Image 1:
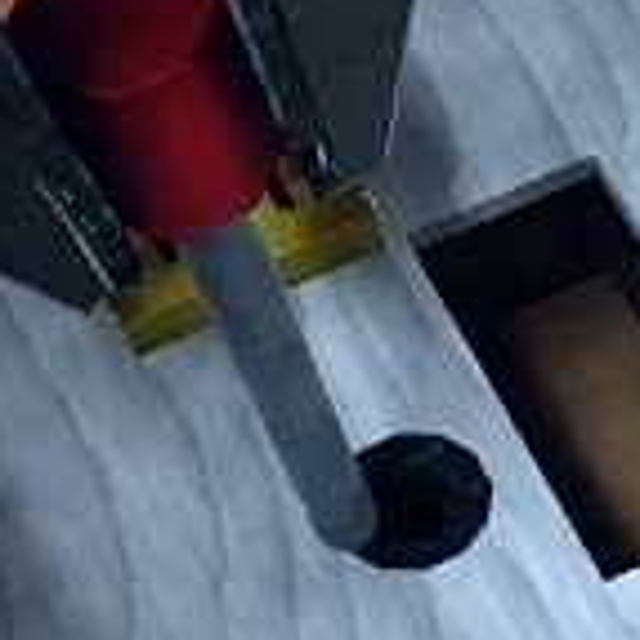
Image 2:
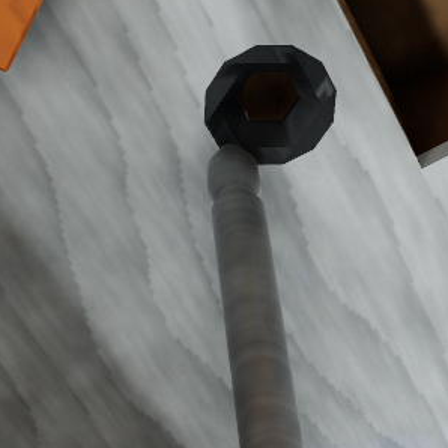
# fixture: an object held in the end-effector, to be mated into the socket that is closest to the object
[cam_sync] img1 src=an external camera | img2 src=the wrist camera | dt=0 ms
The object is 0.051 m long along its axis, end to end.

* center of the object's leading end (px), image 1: [354, 539]
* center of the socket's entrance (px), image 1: [411, 500]
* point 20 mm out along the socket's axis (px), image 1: [359, 311]
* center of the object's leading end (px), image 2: [229, 151]
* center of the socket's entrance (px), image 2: [270, 106]
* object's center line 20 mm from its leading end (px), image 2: [253, 318]
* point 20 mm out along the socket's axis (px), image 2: [308, 248]
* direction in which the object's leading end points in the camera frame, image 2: [-0.10, -0.70, 0.71]
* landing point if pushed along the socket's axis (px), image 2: [228, 146]
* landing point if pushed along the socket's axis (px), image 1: [356, 546]
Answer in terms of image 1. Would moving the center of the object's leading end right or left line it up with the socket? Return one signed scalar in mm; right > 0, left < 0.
4.1
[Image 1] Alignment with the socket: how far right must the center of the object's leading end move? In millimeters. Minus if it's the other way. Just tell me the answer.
4.1
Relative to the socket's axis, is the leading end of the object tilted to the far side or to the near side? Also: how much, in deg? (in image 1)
4° to the far side
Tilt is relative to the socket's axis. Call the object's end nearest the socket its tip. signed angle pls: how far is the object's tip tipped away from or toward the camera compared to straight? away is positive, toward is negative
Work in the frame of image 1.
+4°
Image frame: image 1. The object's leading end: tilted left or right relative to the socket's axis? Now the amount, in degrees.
3° right
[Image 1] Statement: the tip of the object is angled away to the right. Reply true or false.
true
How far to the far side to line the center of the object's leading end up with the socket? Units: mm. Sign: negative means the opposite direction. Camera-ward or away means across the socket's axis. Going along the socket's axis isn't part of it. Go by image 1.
2.1
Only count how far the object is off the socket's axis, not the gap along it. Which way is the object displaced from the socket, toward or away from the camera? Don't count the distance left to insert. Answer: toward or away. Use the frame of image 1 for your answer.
toward
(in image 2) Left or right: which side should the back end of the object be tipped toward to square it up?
Right
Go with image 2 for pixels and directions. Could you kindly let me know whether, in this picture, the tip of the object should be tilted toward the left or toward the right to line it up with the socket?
The tip should be tilted toward the left.
